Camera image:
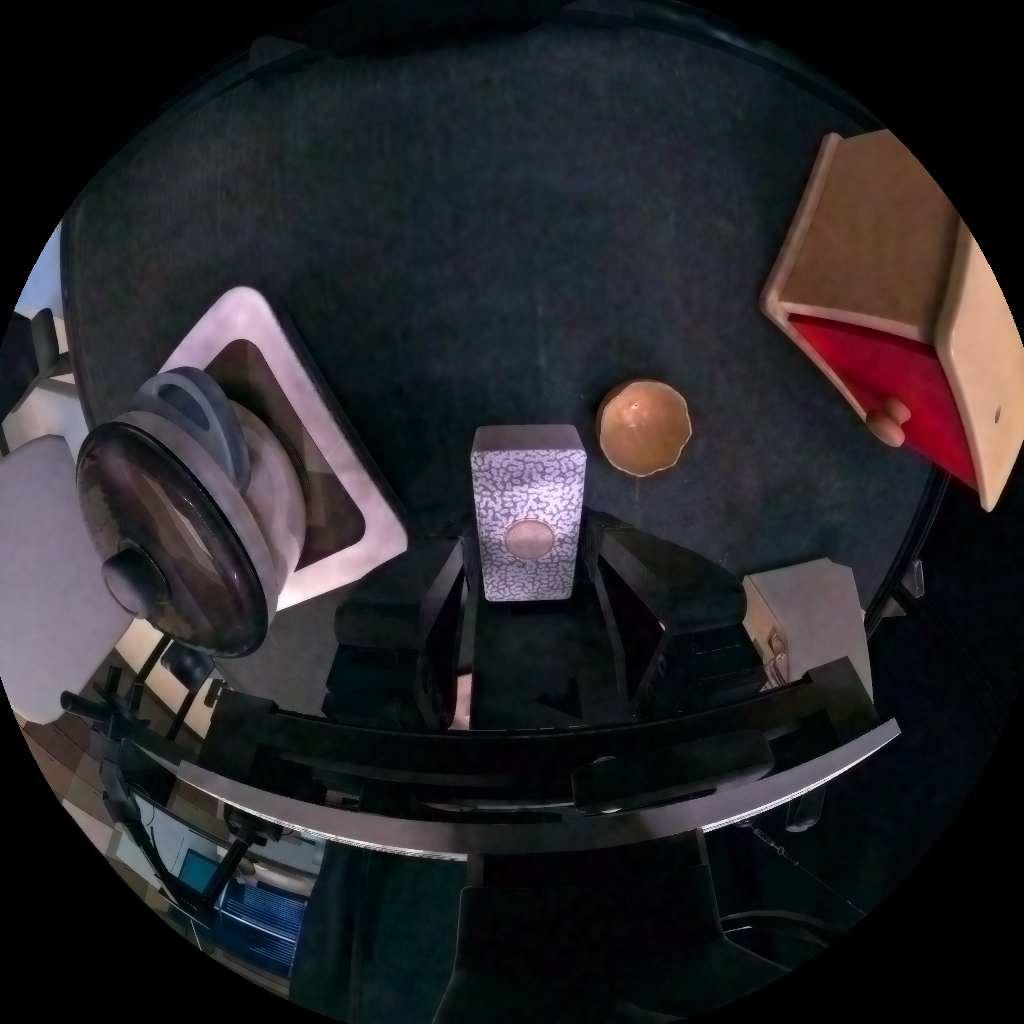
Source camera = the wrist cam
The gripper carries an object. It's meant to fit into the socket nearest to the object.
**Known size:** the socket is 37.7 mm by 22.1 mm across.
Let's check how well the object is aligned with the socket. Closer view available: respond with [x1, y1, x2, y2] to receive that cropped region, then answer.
[400, 400, 700, 700]
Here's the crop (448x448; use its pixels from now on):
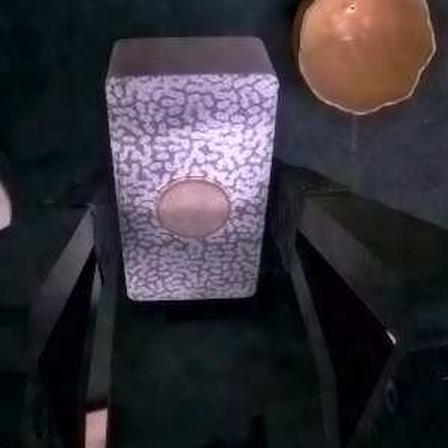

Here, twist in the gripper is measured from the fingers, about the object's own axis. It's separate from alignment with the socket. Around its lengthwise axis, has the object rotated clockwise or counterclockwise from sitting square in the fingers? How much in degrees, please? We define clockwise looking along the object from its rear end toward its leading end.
0.1 degrees counterclockwise

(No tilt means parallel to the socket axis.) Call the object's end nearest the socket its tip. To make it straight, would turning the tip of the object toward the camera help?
Yes

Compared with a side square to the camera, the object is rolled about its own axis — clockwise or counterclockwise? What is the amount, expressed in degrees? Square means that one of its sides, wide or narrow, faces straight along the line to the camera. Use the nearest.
3.1 degrees counterclockwise
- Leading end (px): x=190, y=273
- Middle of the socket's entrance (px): x=223, y=292
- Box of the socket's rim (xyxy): [162, 266, 290, 321]
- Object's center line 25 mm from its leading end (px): x=191, y=210
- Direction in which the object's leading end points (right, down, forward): [0.02, 0.80, 0.60]
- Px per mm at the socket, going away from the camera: 2.2
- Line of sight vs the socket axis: 46.2 degrees
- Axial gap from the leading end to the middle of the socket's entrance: 8.3 mm
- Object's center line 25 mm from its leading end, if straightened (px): x=190, y=204
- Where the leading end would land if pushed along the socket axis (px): x=190, y=293
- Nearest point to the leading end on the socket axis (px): x=224, y=272
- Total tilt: 6.0 degrees
